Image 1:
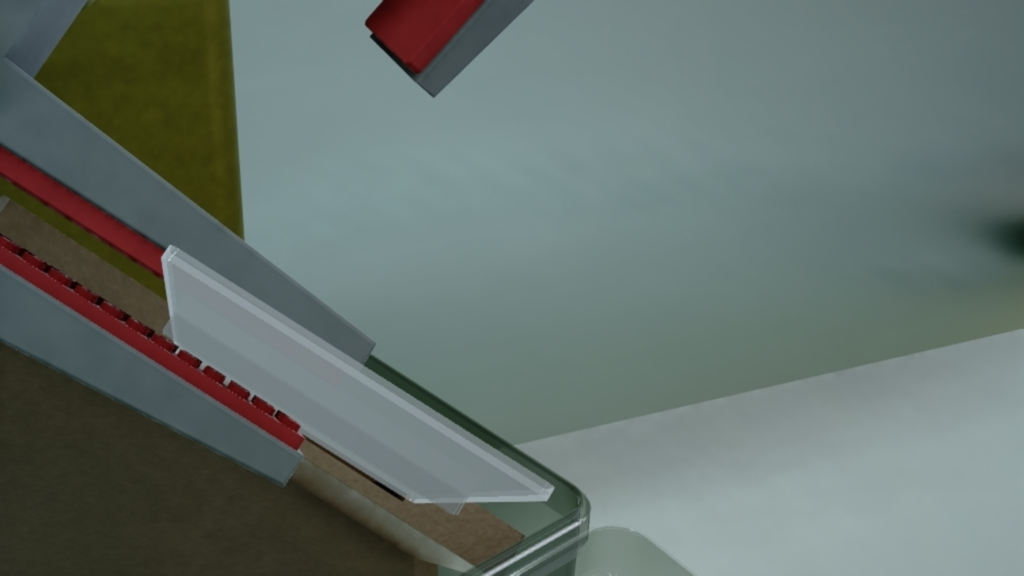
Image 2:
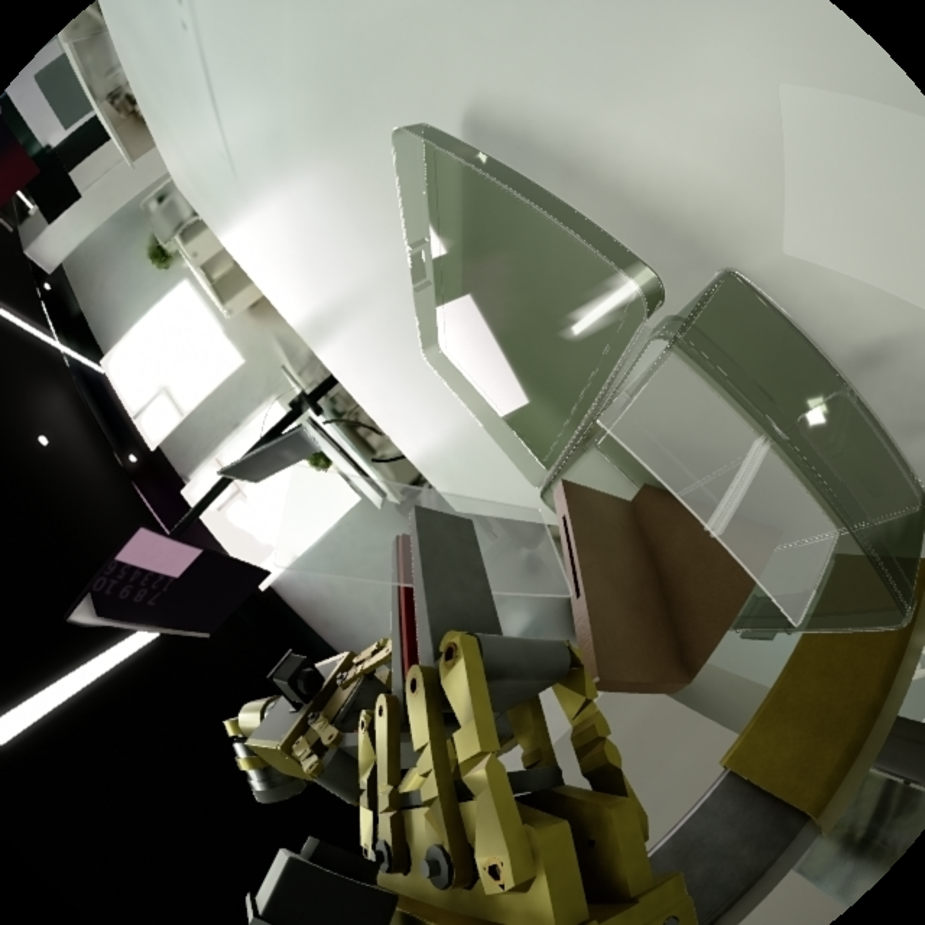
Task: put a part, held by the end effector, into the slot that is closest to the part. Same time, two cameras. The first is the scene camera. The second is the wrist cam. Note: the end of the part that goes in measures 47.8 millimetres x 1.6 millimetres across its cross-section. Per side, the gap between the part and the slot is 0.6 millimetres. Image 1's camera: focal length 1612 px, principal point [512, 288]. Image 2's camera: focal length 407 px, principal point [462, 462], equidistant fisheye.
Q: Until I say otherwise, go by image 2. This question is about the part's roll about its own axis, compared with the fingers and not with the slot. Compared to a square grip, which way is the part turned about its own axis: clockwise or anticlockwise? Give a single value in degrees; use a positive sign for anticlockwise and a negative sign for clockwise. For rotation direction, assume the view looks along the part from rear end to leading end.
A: 0.3
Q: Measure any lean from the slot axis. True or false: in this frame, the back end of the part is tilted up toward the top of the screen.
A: False
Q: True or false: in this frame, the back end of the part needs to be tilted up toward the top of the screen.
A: True
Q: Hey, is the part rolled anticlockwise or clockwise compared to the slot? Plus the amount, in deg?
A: clockwise, 0.5 degrees
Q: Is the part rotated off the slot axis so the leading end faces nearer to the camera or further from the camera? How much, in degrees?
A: further, 11.5 degrees
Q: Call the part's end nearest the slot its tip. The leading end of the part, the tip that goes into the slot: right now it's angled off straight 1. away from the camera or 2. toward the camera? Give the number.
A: 1
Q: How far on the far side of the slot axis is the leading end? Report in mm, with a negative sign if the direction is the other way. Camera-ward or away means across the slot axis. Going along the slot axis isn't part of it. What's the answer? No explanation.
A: -2.2
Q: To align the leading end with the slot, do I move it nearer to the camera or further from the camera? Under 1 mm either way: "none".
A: further
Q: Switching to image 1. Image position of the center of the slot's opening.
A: [296, 423]
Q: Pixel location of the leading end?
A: [297, 425]
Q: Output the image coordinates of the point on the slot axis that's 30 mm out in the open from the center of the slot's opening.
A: [348, 428]
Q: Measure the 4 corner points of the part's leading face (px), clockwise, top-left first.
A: [180, 346], [418, 495], [413, 503], [175, 354]
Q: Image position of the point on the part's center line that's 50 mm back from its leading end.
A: [319, 408]
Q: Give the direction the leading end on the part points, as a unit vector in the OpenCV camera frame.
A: [-0.19, 0.13, 0.97]
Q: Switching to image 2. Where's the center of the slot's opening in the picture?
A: [570, 553]
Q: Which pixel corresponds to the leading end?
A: [555, 550]
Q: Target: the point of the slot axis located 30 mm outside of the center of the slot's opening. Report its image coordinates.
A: [509, 536]
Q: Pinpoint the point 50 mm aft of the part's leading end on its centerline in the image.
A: [447, 536]
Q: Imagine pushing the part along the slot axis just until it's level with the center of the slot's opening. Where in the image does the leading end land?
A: [572, 554]
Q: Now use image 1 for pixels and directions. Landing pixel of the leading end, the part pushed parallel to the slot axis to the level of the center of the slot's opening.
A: [283, 424]
